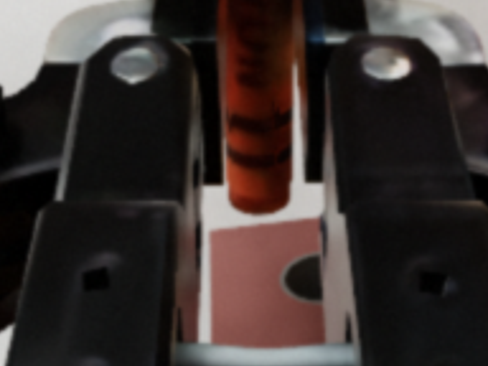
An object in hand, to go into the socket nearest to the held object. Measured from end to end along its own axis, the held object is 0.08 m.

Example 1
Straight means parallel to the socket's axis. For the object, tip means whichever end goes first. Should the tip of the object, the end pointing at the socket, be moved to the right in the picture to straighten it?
Yes

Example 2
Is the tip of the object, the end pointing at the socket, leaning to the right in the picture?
No

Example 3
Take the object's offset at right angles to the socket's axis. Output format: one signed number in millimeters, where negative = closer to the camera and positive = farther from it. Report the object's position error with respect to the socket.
-2

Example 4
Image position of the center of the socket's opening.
[323, 277]

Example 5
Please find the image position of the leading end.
[259, 200]

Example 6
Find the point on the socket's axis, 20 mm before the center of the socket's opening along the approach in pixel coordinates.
[310, 179]

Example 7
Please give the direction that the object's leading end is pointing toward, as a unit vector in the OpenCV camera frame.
[0.02, 0.89, 0.45]

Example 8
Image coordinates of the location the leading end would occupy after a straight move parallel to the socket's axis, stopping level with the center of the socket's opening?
[273, 291]

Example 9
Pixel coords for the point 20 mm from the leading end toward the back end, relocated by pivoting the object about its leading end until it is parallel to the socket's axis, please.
[242, 93]

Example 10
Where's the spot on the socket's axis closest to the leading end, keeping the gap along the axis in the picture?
[311, 185]

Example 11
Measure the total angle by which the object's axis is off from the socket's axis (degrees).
7
